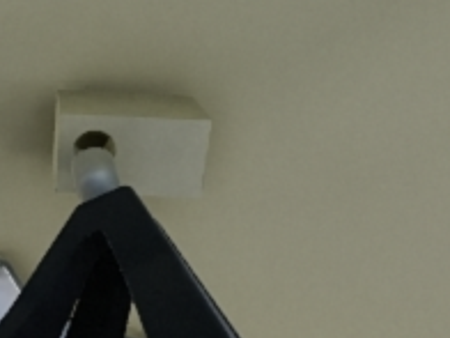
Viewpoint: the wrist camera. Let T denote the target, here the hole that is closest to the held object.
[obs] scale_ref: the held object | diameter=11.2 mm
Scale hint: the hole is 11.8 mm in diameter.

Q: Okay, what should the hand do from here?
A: Tilt the held object's back end 20° toward the camera, pivoting on its leading end. Shift the held object 1.1 mm right. Then guide it straight in.

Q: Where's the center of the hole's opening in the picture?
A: (94, 150)

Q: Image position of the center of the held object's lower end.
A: (93, 163)

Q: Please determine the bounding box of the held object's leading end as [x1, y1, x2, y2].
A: [71, 147, 114, 179]

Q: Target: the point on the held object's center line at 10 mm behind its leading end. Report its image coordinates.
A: (98, 191)

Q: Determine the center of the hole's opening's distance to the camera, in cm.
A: 18.0 cm

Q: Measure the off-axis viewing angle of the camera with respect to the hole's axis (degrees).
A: 22°

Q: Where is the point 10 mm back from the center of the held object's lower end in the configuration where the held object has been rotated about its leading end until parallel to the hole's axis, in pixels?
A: (96, 179)

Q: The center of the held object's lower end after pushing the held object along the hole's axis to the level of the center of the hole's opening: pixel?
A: (90, 150)

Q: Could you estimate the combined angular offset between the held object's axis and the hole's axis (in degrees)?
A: 20°
